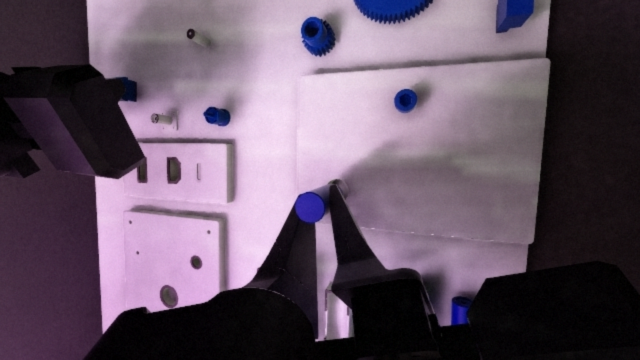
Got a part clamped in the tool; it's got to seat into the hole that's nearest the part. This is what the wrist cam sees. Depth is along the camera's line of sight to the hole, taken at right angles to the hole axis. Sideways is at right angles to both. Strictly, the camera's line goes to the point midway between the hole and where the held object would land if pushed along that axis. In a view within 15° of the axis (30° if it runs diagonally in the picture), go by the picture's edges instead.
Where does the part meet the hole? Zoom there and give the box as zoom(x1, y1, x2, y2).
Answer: zoom(280, 140, 380, 240)
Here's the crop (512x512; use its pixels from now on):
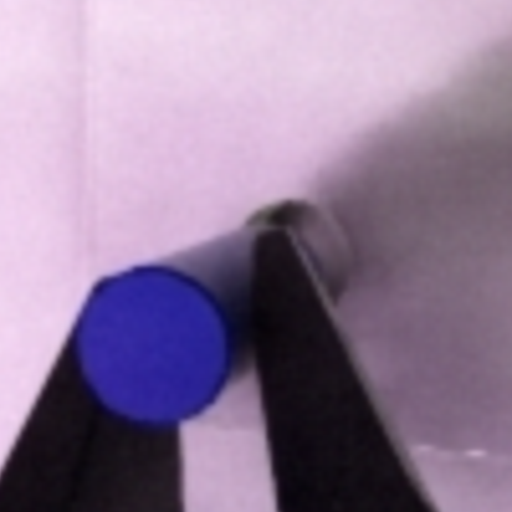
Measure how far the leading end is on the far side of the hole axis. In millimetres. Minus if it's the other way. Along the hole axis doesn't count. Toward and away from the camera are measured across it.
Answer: +2.0
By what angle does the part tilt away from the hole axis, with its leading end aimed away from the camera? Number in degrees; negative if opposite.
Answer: +2.0
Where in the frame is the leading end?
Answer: [265, 283]
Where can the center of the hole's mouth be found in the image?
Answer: [291, 262]
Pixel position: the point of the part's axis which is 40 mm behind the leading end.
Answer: [178, 332]
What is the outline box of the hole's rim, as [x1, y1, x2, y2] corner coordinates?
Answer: [232, 200, 351, 322]
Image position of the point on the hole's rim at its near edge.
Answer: [345, 236]
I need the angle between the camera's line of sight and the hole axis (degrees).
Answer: 15.8°
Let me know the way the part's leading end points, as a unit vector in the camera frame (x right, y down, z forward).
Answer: [0.27, -0.08, 0.96]
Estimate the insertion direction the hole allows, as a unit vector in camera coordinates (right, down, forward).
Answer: [0.31, -0.08, 0.95]
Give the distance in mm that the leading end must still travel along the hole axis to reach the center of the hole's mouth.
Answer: Hard to tell at this size: roughly 1 to 21 mm. A closer look would settle it.
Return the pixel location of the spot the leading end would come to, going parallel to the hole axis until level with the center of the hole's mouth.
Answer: [281, 275]
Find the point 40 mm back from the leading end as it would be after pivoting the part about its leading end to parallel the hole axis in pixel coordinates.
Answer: [164, 332]
